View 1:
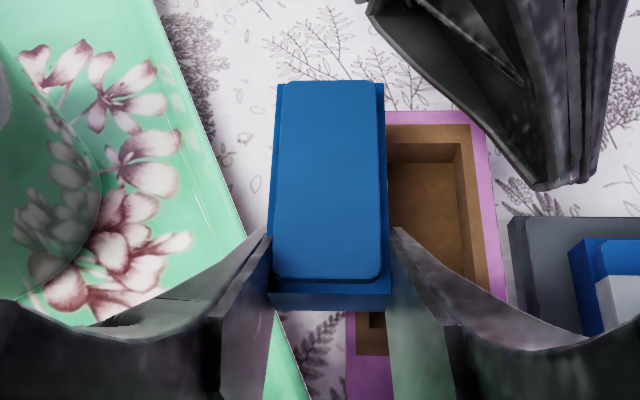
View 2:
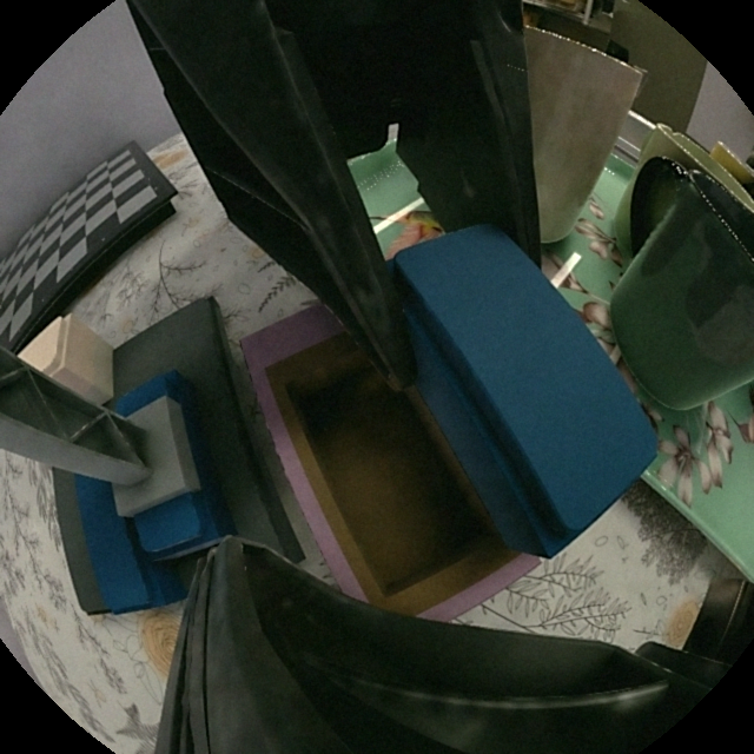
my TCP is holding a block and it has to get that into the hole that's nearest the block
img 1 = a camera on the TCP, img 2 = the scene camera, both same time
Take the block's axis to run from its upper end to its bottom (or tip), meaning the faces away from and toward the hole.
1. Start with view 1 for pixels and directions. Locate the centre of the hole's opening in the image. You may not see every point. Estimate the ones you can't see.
(418, 228)
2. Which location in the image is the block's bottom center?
(330, 207)
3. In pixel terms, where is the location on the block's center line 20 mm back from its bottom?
(328, 176)
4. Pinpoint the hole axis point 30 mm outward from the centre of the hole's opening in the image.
(432, 187)
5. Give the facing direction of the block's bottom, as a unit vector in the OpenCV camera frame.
[0.04, 0.42, 0.90]
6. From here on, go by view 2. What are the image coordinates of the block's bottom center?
(495, 394)
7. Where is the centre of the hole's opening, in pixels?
(386, 460)
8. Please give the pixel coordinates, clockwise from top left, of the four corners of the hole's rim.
(284, 384), (386, 337), (499, 536), (385, 598)
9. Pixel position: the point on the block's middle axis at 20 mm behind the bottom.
(528, 354)
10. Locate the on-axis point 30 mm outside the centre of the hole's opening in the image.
(386, 435)
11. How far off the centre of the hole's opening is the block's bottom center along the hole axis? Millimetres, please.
15.7 mm
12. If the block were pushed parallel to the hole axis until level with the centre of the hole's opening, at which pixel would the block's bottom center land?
(478, 413)
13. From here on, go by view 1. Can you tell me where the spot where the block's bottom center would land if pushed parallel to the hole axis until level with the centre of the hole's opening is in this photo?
(331, 226)
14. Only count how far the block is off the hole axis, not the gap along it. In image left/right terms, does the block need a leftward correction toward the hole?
No
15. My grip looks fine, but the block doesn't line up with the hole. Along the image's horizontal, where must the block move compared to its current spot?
To the right of it.
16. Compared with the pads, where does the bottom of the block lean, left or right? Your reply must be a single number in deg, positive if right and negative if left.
2
